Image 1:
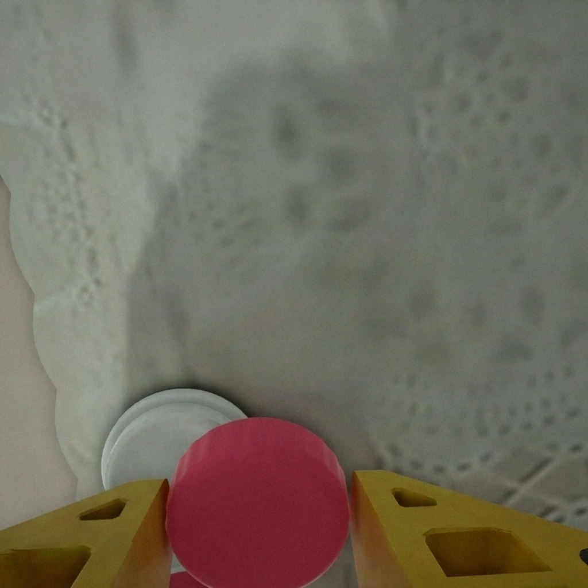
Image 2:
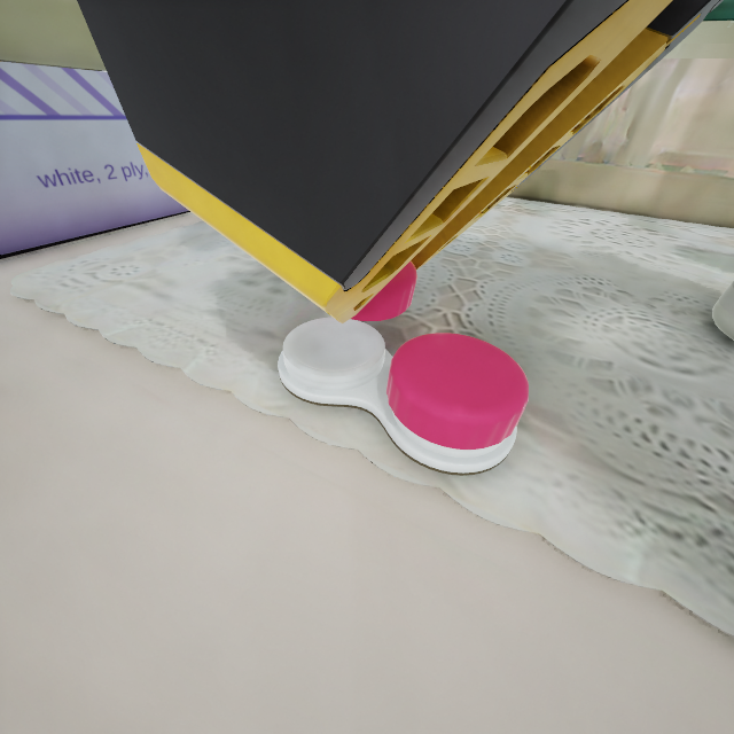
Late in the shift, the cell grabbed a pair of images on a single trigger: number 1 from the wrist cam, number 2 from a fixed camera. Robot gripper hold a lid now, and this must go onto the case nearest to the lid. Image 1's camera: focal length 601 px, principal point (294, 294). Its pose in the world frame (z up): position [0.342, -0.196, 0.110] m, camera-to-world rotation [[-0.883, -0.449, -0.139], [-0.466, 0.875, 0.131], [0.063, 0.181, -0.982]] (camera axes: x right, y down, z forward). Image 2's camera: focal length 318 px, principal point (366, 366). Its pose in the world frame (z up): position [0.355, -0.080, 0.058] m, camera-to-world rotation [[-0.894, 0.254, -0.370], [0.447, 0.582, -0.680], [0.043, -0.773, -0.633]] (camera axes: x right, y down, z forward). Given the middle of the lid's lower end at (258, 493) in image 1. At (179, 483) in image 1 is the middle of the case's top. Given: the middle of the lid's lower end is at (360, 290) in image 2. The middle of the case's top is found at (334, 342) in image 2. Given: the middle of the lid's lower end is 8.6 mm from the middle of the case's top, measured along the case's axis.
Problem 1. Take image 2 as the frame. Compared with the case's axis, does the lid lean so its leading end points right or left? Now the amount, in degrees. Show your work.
Leading end at (360, 290)
10 mm back along its center line: (365, 255)
If it were straight, that would be at (361, 253)
The difference has a component of 3.7 px right
At about 3.97 px/mm, that's 3.7 / 3.97 = 0.9 mm
Its tail end leans asin(0.9 / 10) = 5° that way, so its leading end points left
Final answer: Left, 5°
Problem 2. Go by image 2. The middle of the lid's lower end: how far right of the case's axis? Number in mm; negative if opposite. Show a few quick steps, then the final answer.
Leading end at (360, 290), case at (334, 342)
Gap along the axis ≈ 8.6 mm
Pushed straight on, it lands at (359, 317)
Its miss has a component of 24.8 px right
Scale that way ≈ 3.65 px/mm
Offset = 24.8 / 3.65 = 6.8 mm
Final answer: 6.8
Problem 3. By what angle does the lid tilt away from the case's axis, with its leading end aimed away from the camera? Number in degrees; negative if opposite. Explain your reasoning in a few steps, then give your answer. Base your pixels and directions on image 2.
If it were straight, the lid would be seen about 64° from end-on
It's seen about 60° from end-on
Its tail end leans 64 - 60 = 4° closer to the camera, so its leading end points farther from the camera
Final answer: 4
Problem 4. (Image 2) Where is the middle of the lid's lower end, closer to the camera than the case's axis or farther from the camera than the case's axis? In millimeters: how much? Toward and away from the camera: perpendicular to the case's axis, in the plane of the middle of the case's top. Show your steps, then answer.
Image 2: leading end at (360, 290), case at (334, 342)
Image 1: leading end at (258, 493), case at (179, 483)
Let g be the gap along the axis, d the offset away from image 2's camera, and s the offset to the right in image 2
s ≈ 6.8 mm
In image 2 it looks 14.0 mm out along the axis: 0.82 g + 0.57 d - 0.03 s = 14.0
In image 1 it looks -1.0 mm out along the axis: 0.48 g - 0.7 d + 0.53 s = -1.0
Solving: g = 8.6 mm, d = 12.5 mm
Final answer: Farther, 12.5 mm
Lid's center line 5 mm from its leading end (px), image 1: (258, 513)
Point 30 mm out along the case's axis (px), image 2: (331, 218)
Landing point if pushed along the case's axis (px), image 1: (258, 469)
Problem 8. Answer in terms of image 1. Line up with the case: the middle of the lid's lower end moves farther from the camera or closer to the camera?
Farther
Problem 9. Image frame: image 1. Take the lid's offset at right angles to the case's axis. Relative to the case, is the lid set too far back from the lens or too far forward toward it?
Too far forward toward the lens, 4.2 mm.
